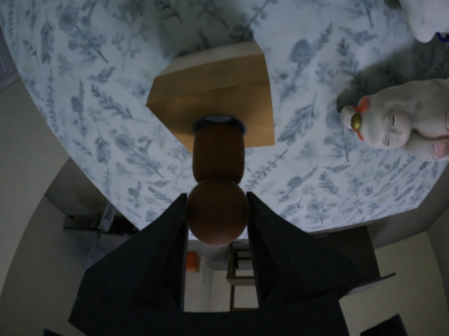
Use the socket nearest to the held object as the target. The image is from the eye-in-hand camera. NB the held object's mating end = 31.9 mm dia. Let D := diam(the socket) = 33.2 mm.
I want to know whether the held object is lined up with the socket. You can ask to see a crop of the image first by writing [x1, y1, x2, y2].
[130, 70, 350, 290]
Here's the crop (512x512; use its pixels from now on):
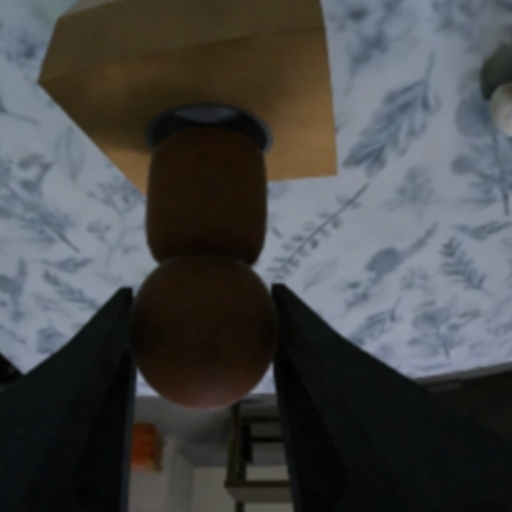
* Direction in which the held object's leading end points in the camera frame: [0.02, -0.93, 0.36]
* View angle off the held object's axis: 59.8°
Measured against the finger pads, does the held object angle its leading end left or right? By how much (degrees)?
Right, 3.2°
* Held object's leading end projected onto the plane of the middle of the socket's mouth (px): [208, 138]
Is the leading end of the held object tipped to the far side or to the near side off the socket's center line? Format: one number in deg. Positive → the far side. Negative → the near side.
-0.3
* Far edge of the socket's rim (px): [207, 169]
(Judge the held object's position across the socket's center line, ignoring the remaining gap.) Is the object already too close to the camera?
Yes
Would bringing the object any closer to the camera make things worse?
Yes
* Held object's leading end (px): [208, 155]
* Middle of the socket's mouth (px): [208, 141]
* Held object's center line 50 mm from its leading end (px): [203, 339]
